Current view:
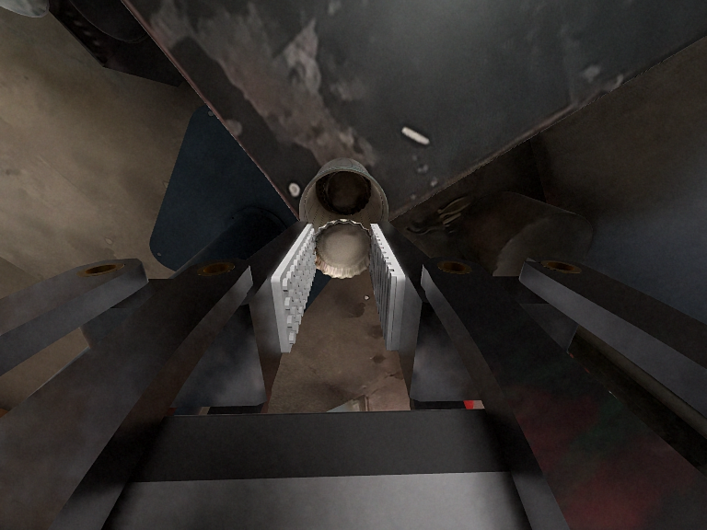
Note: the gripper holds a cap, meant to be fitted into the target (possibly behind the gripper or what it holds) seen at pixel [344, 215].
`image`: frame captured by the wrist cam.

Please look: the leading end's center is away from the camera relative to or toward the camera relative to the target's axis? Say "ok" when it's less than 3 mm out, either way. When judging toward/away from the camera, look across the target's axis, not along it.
Away

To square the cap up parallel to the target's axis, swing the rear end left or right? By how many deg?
1° right

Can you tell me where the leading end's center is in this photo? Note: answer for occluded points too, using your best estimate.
(342, 244)

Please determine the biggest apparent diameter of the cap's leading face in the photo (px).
57

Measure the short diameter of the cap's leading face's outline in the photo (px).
50

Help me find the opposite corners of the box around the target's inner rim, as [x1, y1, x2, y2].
[300, 169, 387, 253]

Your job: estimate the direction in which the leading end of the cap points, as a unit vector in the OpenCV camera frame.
[-0.03, -0.57, 0.82]

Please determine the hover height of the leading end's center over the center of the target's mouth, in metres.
0.001

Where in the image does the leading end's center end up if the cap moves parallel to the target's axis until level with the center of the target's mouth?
(342, 243)

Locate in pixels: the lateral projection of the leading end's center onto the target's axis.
(344, 216)
